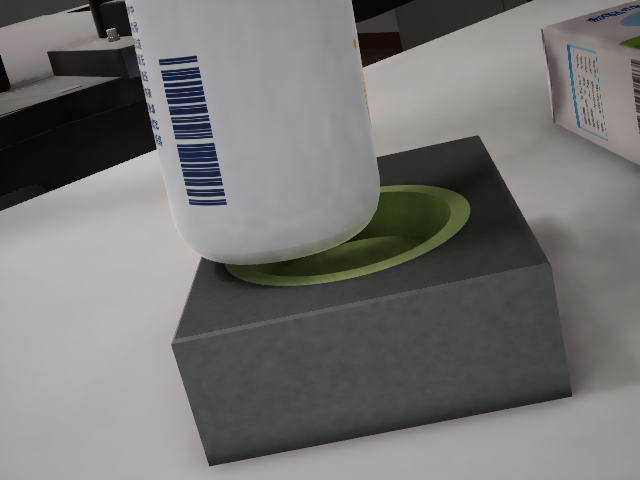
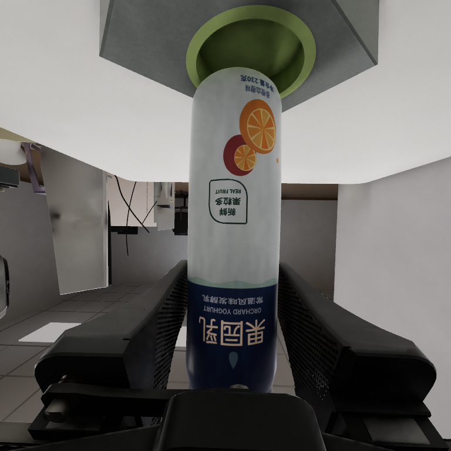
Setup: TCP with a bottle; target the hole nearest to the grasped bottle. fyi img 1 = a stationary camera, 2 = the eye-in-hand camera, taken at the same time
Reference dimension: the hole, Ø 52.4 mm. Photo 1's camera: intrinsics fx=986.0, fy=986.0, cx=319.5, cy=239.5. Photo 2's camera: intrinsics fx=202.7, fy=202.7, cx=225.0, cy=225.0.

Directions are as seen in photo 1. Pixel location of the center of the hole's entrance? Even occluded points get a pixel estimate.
[345, 230]

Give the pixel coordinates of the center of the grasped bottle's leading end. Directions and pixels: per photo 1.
[283, 236]

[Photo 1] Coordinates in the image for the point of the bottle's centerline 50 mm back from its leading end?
[244, 29]

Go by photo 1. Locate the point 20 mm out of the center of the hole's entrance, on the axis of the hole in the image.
[327, 154]

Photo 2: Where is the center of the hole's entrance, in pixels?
[248, 71]

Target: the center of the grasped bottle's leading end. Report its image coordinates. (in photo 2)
[236, 96]

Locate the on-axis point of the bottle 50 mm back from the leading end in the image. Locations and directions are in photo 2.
[234, 182]

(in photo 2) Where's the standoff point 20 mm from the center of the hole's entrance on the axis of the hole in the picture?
[247, 111]

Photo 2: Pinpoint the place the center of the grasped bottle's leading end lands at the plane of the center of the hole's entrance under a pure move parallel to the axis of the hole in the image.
[236, 90]

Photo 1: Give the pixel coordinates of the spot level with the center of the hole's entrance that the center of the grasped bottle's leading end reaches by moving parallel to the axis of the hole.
[287, 249]

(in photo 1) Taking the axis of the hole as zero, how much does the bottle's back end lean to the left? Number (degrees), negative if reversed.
-3.6

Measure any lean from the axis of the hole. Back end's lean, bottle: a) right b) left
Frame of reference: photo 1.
a

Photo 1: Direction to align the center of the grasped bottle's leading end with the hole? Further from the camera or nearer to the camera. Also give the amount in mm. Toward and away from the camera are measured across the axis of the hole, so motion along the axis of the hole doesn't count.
Further, 3.3 mm

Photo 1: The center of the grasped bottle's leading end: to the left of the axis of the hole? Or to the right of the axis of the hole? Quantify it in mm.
Left, 15.1 mm

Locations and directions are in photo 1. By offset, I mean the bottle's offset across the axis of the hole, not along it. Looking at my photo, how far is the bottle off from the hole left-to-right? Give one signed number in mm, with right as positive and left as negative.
-15.1 mm

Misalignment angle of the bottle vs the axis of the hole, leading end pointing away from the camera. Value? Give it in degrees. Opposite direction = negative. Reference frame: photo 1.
-2.7

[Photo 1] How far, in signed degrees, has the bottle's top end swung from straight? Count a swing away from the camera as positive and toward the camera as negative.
+2.7°
